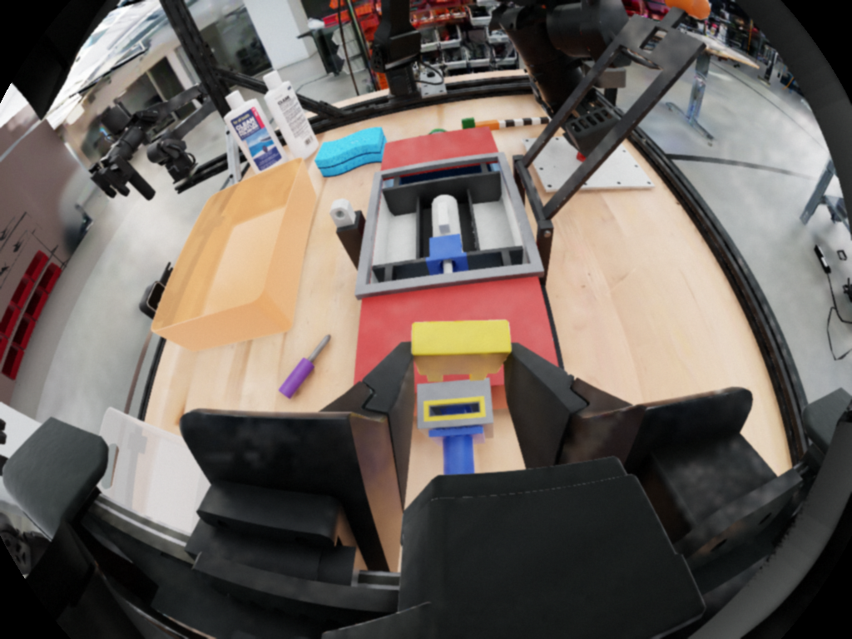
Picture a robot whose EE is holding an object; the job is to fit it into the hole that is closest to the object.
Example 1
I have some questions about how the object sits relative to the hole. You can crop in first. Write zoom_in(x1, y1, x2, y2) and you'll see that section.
zoom_in(370, 260, 560, 450)
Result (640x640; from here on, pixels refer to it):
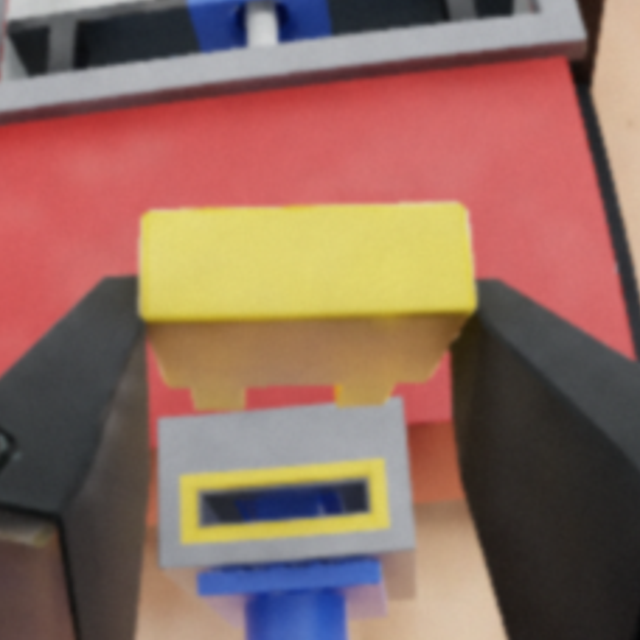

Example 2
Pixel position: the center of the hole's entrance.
(282, 502)

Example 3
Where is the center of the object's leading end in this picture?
(289, 400)

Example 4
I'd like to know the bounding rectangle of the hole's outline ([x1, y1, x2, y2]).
[197, 475, 371, 527]

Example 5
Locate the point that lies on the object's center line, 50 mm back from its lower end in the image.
(303, 296)

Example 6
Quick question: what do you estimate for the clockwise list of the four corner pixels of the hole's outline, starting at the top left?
(197, 489), (368, 475), (371, 513), (198, 527)

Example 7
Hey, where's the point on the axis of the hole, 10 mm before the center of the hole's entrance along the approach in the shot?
(275, 485)

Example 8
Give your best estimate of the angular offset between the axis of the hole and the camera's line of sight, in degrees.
17°

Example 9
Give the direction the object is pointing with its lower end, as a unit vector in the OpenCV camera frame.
[0.06, 0.38, 0.92]

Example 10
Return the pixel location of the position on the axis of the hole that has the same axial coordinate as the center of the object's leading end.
(257, 446)

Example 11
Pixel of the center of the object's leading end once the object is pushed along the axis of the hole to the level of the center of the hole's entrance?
(309, 462)

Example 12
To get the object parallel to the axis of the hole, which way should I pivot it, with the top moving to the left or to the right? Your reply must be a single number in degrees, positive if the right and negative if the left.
-5

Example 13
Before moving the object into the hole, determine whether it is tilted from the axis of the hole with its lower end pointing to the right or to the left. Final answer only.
Left

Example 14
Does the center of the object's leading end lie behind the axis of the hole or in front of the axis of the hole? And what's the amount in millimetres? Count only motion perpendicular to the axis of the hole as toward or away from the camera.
Behind, 4.7 mm

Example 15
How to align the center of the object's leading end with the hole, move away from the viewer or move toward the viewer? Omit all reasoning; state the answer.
Toward

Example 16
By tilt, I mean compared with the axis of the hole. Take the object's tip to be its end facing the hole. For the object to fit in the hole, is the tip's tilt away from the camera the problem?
Yes

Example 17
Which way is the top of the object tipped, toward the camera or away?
toward

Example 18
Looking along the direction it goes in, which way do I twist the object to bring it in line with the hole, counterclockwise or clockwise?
Twist it 2° counterclockwise.

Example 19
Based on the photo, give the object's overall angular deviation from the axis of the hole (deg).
12°
